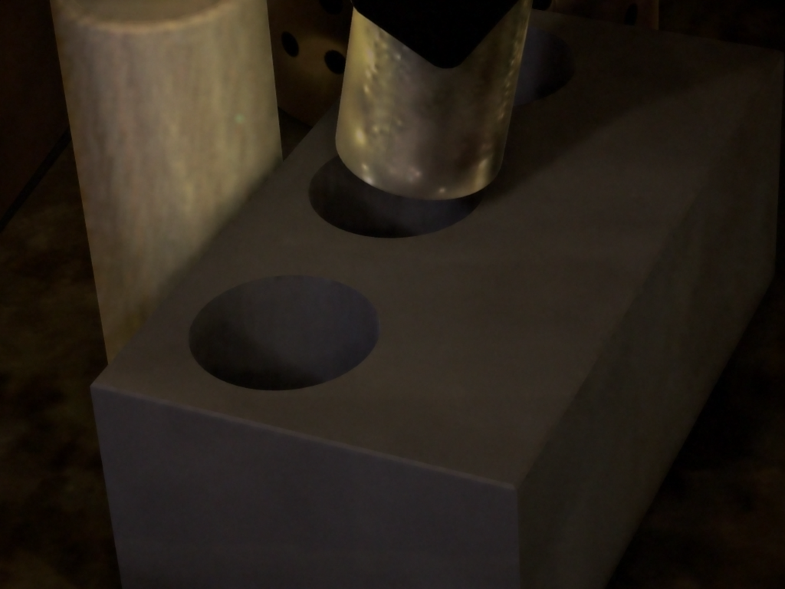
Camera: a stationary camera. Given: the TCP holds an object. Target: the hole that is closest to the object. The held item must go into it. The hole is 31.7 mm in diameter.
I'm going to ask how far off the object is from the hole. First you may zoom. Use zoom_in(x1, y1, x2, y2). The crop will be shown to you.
zoom_in(180, 0, 640, 460)
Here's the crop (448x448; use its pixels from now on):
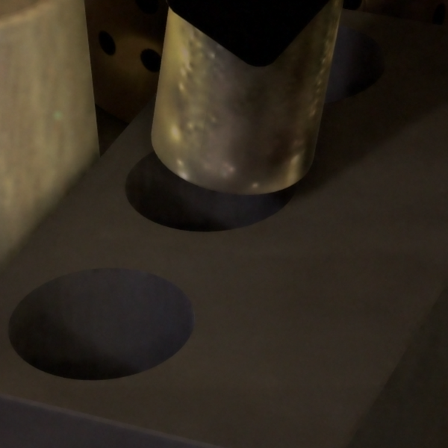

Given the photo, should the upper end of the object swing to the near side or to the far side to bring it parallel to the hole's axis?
Far side

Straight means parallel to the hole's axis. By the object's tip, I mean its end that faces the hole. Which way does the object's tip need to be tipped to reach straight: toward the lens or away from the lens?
Toward the lens, by 3°.

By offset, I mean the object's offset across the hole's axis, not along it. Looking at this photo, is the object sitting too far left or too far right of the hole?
It's sitting too far right.

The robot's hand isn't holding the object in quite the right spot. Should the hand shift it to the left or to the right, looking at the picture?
It should shift it to the left.

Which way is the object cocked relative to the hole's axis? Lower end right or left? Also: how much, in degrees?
10 degrees left

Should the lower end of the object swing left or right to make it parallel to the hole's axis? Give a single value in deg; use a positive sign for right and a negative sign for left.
10

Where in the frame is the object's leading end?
(231, 148)

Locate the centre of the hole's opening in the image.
(211, 182)

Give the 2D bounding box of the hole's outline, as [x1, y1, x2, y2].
[124, 136, 297, 231]

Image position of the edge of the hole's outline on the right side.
(298, 177)

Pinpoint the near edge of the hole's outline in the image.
(213, 231)

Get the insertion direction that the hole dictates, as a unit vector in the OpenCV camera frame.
[0.05, 0.81, 0.58]

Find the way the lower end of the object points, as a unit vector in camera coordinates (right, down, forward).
[-0.13, 0.78, 0.61]

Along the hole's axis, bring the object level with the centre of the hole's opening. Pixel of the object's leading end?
(233, 180)
